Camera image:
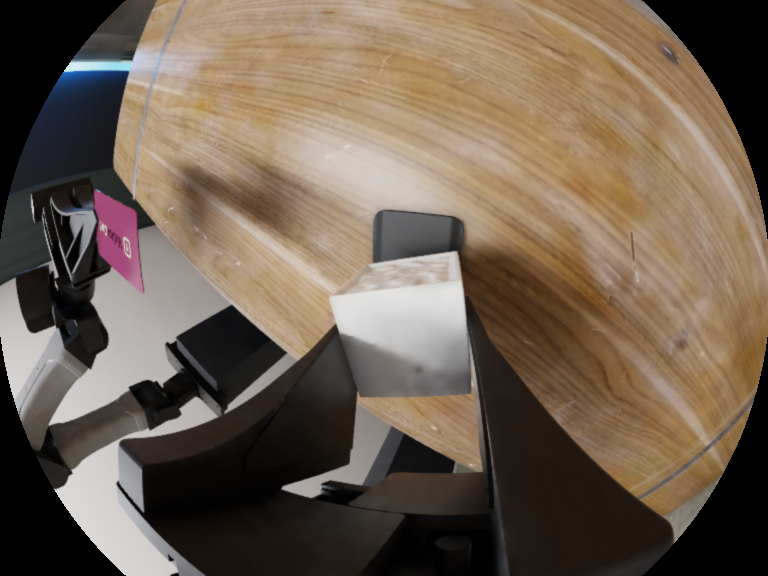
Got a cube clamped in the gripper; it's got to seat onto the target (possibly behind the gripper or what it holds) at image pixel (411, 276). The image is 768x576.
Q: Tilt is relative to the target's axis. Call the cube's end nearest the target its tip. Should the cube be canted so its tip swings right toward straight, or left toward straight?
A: Right
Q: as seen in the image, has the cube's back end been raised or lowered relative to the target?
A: it's been raised.
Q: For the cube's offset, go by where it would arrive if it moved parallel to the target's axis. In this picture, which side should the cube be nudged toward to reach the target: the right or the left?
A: It should be nudged toward the left.
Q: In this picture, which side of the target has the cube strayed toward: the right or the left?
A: It has strayed toward the right.
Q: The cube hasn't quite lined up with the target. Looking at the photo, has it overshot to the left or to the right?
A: It has overshot to the right.
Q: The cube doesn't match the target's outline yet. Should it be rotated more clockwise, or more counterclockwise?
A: It should be rotated more clockwise.
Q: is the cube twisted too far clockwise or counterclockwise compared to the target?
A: counterclockwise
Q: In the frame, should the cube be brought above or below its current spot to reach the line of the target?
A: Above
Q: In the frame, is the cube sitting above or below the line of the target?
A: Below
